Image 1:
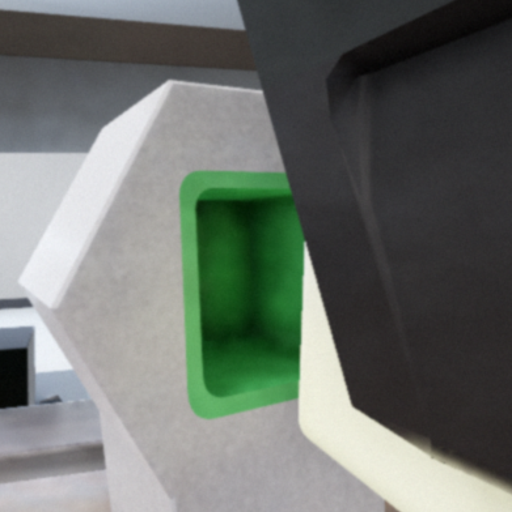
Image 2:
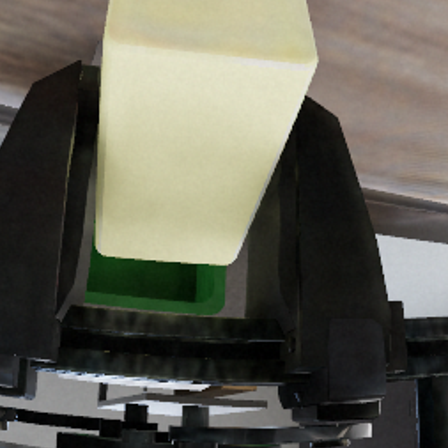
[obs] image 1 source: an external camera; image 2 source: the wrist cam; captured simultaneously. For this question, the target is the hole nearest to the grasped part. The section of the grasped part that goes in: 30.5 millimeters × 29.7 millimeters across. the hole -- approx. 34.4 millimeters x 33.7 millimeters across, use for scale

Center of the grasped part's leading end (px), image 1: (384, 300)
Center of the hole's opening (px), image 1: (281, 284)
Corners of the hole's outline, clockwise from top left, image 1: (194, 188), (343, 188), (356, 368), (204, 402)
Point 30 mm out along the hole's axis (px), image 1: (465, 313)
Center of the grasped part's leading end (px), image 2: (167, 202)
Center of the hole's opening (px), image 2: (149, 232)
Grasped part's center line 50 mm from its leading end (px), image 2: (203, 34)
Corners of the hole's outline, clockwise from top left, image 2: (90, 163), (217, 178), (213, 303), (74, 290)
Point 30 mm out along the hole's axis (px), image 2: (162, 184)
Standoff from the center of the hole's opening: 21.6 mm
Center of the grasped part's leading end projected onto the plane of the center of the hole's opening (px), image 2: (157, 234)
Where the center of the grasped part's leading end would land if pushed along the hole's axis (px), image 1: (271, 282)
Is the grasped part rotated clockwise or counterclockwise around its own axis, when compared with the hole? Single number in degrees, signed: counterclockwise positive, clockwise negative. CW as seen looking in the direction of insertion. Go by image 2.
1
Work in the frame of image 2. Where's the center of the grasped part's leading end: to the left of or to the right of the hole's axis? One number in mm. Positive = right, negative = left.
2.1
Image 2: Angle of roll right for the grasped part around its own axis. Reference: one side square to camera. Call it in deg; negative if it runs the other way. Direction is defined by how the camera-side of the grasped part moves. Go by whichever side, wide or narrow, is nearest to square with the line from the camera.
9
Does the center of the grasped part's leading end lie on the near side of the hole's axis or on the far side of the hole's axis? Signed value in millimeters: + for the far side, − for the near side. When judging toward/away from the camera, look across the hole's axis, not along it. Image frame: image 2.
-0.1
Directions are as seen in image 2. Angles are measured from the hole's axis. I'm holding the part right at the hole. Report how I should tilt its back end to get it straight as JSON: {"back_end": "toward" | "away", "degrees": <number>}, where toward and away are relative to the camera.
{"back_end": "toward", "degrees": 9}
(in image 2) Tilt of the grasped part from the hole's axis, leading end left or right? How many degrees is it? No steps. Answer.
Right, 2°
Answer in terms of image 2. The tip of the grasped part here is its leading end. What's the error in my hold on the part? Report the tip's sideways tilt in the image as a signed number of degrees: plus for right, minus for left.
2°
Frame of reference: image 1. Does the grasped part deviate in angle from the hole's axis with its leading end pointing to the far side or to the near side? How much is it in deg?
Near side, 3°
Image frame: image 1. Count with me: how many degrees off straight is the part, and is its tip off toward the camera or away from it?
3 degrees, toward the camera.
